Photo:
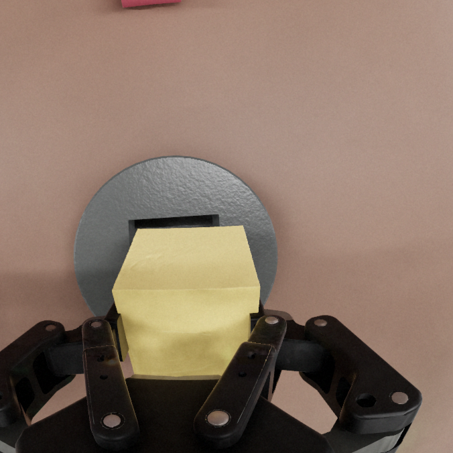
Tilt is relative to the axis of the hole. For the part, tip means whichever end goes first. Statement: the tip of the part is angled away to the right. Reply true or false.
true
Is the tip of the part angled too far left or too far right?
Too far right
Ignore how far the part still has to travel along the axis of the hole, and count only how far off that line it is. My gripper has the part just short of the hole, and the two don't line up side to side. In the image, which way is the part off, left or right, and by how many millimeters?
Right, 9.4 mm
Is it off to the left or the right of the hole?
right
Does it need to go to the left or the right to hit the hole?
left
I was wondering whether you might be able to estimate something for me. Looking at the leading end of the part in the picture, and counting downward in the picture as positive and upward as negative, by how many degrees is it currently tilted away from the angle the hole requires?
-22.7°
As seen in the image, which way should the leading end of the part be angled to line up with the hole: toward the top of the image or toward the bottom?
bottom
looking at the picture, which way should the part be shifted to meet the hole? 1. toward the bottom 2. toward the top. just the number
2
